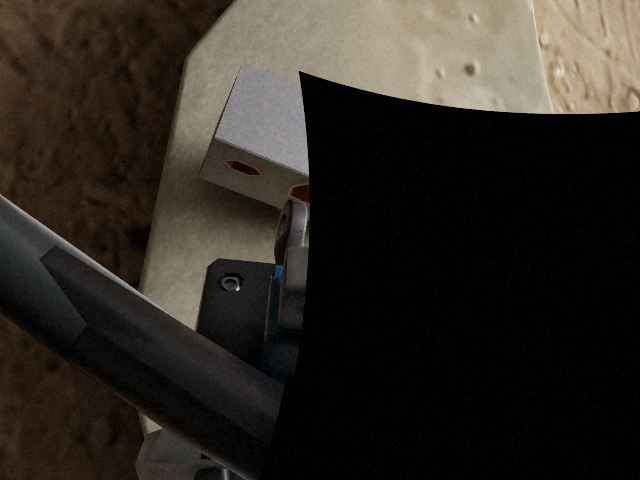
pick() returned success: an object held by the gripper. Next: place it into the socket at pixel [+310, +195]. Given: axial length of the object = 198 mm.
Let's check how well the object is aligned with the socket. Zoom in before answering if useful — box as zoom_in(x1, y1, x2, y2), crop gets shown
zoom_in(250, 120, 370, 240)
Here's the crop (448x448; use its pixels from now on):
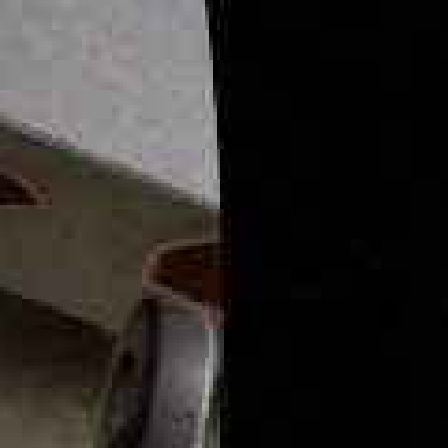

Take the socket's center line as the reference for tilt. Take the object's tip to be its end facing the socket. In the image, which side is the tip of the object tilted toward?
Left

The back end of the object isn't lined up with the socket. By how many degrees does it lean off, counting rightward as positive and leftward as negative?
+12.4°

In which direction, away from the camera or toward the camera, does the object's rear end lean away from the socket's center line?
toward

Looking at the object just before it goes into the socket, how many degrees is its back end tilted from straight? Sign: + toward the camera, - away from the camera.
+7.3°

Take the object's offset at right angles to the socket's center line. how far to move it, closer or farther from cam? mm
farther, 9 mm

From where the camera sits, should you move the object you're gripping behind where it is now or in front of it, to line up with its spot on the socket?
Behind

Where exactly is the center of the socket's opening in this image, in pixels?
(224, 280)

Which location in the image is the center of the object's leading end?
(164, 304)

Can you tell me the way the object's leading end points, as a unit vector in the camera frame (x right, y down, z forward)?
[0.08, -0.96, 0.28]

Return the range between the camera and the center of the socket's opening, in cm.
19.3 cm

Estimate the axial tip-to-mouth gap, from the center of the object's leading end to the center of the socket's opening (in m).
0.006 m

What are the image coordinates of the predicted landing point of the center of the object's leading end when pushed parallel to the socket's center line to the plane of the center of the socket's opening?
(186, 239)

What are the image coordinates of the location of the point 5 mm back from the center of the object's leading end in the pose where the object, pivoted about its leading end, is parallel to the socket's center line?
(147, 356)
